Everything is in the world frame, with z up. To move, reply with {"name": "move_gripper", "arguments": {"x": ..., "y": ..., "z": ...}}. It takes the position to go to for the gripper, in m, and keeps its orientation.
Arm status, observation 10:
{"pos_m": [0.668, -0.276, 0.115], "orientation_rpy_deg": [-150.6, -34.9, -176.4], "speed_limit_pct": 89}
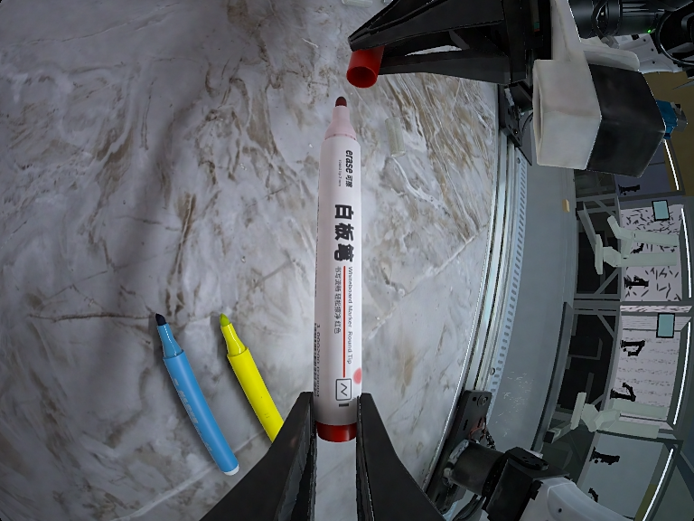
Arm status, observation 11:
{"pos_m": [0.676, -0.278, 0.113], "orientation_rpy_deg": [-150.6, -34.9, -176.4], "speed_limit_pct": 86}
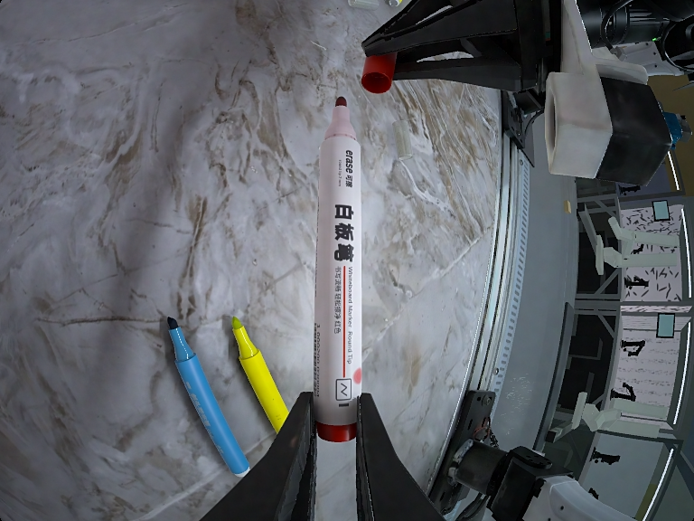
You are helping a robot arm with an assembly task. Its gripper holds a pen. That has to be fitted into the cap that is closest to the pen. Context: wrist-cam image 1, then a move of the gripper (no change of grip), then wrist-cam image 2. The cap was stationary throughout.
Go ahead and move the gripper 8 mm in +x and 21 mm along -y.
{"name": "move_gripper", "arguments": {"x": 0.684, "y": -0.299, "z": 0.113}}

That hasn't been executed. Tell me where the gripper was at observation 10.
[0.668, -0.276, 0.115]
